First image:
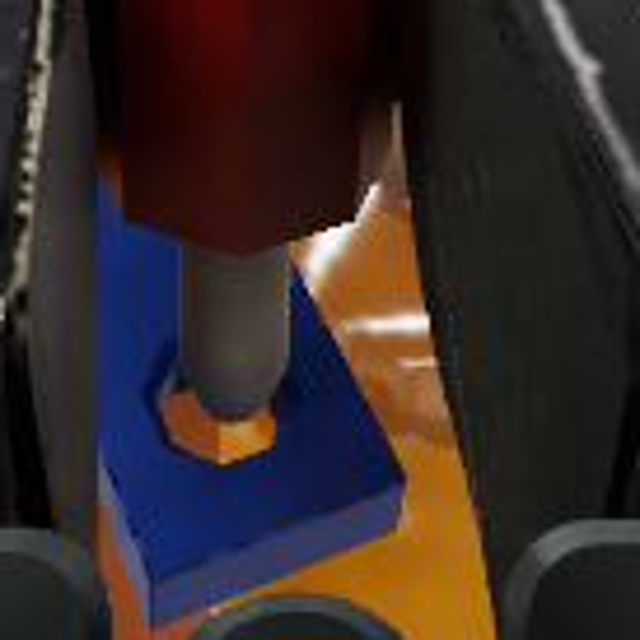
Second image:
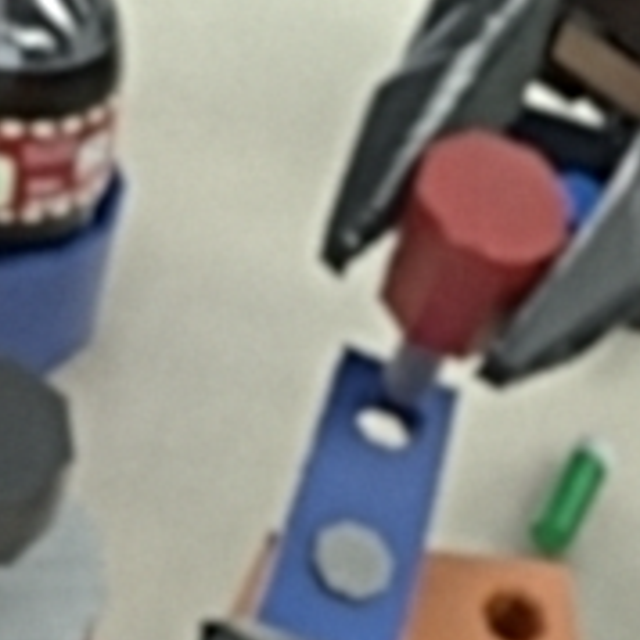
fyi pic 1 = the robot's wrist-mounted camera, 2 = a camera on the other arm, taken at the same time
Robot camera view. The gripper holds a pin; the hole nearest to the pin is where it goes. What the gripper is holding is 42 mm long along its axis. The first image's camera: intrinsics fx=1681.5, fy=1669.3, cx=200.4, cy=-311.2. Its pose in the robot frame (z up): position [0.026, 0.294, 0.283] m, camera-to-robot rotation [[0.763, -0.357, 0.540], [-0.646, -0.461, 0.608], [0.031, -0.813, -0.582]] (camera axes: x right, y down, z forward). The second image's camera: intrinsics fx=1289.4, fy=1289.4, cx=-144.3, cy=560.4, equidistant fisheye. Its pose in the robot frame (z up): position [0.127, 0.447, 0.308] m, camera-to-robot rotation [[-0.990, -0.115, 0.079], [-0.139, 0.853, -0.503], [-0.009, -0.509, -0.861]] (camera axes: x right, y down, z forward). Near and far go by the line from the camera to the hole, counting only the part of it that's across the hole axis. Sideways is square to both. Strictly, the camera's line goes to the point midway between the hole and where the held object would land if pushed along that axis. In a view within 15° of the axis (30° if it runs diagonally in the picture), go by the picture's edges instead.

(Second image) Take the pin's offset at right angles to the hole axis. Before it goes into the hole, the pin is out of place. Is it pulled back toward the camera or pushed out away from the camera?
Pushed out
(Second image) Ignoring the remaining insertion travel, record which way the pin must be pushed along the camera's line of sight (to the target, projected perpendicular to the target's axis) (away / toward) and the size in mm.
Toward, 2.2 mm
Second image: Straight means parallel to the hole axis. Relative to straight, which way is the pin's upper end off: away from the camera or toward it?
Its upper end is off toward the camera.
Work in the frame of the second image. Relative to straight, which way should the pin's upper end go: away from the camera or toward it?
Its upper end should go away from the camera.
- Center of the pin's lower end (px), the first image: (231, 400)
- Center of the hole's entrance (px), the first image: (222, 393)
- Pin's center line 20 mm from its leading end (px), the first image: (236, 166)
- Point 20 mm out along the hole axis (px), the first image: (235, 206)
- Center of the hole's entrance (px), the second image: (390, 415)
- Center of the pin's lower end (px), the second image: (402, 392)
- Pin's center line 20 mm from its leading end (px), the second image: (443, 308)
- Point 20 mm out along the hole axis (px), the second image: (440, 317)
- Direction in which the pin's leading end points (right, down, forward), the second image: [0.11, 0.39, 0.91]
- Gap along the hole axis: 2.7 mm
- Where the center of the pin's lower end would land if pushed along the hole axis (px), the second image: (396, 404)
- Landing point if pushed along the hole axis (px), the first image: (229, 423)
